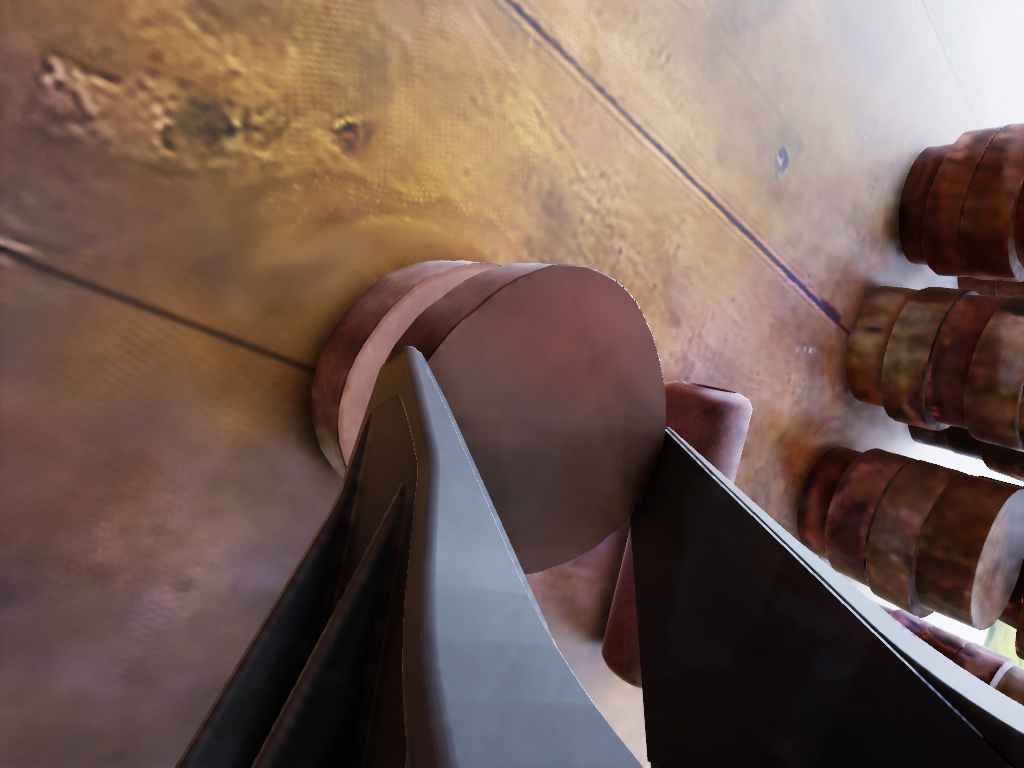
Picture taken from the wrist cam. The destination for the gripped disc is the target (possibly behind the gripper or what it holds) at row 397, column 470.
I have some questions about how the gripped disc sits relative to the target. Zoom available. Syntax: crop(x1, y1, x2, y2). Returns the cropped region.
crop(200, 140, 640, 580)
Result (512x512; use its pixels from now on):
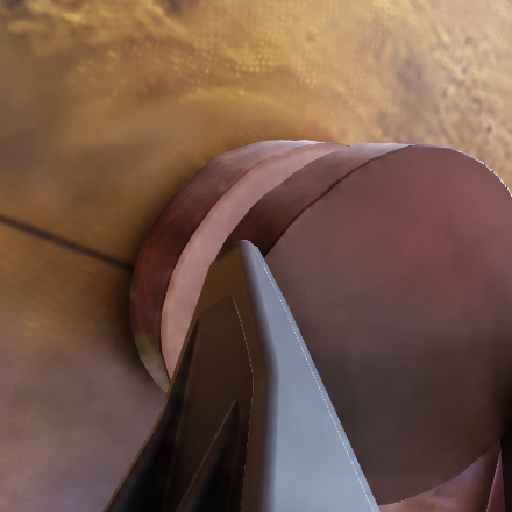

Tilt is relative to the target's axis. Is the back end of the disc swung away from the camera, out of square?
No

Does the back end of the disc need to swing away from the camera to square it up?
Yes

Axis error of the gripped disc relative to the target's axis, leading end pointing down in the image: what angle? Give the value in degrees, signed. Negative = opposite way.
-4

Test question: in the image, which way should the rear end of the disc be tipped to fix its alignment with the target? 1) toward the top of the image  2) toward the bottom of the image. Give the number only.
1

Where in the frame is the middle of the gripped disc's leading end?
(355, 311)

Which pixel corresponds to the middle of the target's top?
(314, 299)

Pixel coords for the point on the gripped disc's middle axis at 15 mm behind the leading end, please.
(392, 332)

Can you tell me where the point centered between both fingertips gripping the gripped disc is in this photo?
(391, 299)

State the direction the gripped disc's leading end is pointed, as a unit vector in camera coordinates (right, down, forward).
[-0.46, -0.22, 0.86]

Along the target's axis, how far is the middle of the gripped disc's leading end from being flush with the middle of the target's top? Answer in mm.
15 mm

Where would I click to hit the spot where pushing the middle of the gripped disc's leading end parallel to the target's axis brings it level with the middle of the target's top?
(315, 296)
